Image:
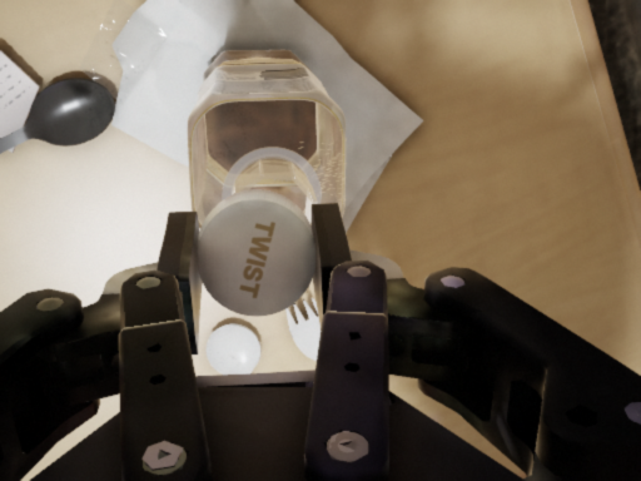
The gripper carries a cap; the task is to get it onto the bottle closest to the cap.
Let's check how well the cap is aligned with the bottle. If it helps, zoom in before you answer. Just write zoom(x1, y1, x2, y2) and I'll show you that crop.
zoom(150, 130, 360, 340)
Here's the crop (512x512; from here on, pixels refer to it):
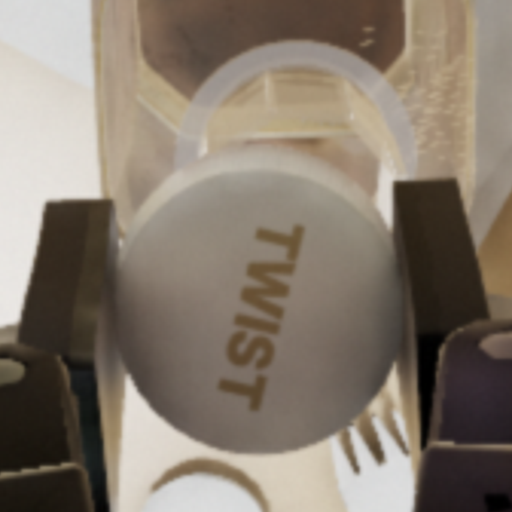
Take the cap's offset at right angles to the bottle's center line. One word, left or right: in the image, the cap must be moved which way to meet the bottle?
right
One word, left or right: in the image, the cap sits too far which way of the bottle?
left
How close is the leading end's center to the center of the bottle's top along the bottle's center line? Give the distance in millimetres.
21 mm
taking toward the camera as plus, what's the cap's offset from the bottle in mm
-2 mm
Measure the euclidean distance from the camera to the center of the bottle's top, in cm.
21.6 cm
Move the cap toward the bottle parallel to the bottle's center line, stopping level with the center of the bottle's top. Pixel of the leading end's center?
(255, 227)
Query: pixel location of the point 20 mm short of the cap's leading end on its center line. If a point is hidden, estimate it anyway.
(257, 309)
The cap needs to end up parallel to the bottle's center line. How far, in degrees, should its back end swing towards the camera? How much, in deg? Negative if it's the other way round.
-13.9
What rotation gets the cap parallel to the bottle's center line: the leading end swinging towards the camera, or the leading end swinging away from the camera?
towards
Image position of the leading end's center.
(258, 286)
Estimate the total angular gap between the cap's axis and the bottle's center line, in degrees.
13.9°
